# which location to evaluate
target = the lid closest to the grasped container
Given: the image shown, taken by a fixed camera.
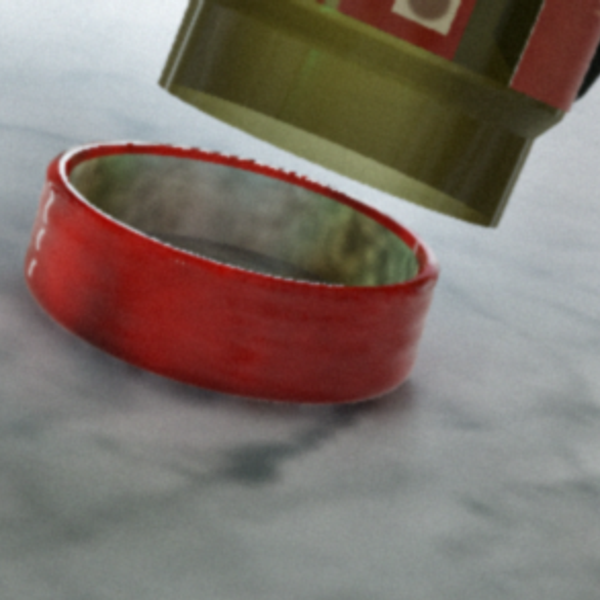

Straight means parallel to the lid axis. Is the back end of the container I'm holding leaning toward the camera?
No.

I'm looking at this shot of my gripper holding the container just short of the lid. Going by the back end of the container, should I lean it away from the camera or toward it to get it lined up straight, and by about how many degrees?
Toward the camera, 10°

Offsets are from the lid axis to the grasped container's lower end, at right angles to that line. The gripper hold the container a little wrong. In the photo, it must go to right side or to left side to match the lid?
Left side

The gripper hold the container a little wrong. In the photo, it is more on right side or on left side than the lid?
Right side

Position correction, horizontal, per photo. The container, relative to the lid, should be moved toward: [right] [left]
Left

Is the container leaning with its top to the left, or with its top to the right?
Top to the right

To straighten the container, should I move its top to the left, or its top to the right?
Top to the left

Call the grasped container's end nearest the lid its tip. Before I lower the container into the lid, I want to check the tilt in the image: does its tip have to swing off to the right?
Yes

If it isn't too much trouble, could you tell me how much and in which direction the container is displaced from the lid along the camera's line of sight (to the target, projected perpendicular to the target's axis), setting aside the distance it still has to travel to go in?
3 mm away from the camera
